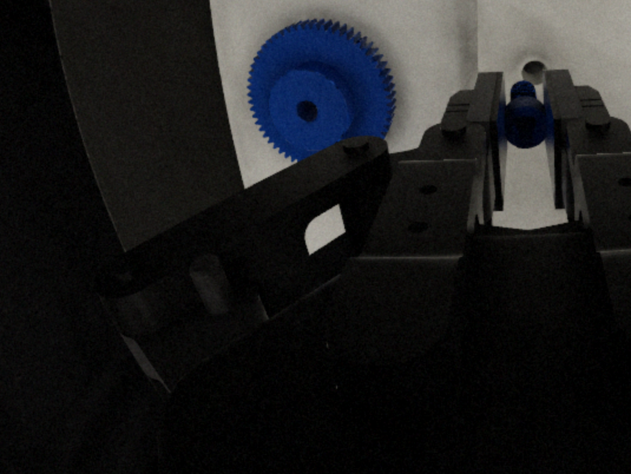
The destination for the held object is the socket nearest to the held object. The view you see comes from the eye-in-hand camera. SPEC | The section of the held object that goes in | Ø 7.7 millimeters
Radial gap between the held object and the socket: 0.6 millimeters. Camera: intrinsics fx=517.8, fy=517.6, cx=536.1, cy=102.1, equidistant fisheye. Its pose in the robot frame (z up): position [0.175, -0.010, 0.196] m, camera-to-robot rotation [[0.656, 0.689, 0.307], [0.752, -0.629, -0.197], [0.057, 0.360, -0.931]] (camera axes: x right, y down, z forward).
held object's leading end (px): [522, 92]
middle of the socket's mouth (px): [534, 73]
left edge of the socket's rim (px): [522, 74]
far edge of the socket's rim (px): [536, 85]
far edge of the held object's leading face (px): [524, 104]
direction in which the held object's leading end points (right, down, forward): [-0.05, -0.37, 0.93]
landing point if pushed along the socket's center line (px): [520, 65]
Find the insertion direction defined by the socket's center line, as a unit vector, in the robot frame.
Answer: [0.00, 0.00, -1.00]
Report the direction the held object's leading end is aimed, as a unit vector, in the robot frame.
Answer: [-0.01, 0.01, -1.00]
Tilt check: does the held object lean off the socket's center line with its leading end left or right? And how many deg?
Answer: 0 degrees
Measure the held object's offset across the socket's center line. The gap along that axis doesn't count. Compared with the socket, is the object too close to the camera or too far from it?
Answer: Too close
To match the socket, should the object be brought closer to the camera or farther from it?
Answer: Farther
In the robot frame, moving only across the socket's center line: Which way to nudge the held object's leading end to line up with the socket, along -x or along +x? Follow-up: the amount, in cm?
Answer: +x, 0.55 cm
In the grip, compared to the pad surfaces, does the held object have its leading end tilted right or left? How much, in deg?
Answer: left, 1 degree
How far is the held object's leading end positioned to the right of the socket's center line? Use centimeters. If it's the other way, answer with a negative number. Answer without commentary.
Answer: -0.47
